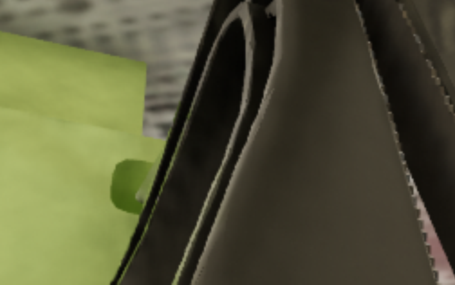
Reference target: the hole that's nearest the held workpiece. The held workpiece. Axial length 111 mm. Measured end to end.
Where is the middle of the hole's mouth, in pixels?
(145, 188)

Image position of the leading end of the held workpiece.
(157, 201)

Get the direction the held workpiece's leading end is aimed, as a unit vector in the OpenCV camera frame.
[-0.43, 0.68, 0.60]

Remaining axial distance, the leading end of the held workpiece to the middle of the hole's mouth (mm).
3 mm

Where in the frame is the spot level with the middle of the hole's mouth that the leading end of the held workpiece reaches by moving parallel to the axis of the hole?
(150, 212)

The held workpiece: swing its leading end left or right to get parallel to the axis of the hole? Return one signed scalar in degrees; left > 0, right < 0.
-5

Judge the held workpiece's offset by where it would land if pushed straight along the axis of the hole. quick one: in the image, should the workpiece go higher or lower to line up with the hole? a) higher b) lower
a
